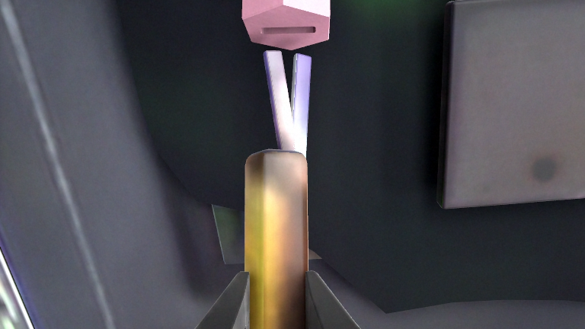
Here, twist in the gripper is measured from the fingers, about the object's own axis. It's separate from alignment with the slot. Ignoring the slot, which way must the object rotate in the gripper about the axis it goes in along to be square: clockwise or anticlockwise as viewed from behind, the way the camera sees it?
anticlockwise
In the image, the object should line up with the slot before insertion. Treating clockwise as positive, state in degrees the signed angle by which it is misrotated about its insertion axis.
+30.4°
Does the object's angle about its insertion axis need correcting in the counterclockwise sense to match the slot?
Yes.
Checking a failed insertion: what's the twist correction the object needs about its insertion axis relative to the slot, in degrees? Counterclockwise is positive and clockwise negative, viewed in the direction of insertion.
30.4°
